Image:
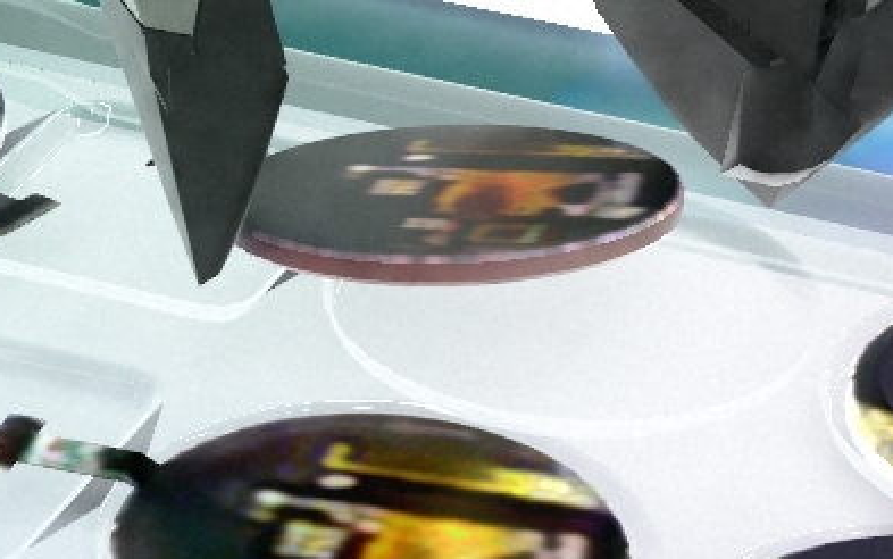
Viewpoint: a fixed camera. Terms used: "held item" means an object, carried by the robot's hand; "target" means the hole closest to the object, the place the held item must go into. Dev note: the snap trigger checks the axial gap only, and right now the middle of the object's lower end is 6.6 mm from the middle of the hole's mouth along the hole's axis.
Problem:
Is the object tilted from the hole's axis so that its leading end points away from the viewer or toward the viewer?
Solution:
toward

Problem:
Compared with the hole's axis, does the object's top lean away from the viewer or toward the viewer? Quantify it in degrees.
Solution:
10 degrees away

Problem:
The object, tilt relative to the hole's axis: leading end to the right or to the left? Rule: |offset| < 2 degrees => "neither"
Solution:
right

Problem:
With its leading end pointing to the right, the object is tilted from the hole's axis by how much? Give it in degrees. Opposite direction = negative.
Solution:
5

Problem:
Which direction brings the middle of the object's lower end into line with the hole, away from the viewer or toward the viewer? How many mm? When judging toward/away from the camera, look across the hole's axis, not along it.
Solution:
1.9 mm toward

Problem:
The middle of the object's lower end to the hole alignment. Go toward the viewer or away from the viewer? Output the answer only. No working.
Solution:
toward
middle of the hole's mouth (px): (573, 291)
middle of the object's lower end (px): (452, 215)
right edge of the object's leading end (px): (684, 212)
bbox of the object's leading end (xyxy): [220, 151, 684, 288]
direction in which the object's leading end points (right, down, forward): [0.01, 0.95, 0.32]
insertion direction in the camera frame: [-0.07, 0.87, 0.48]
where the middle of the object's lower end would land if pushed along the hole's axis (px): (449, 274)
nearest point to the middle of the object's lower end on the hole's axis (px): (577, 233)
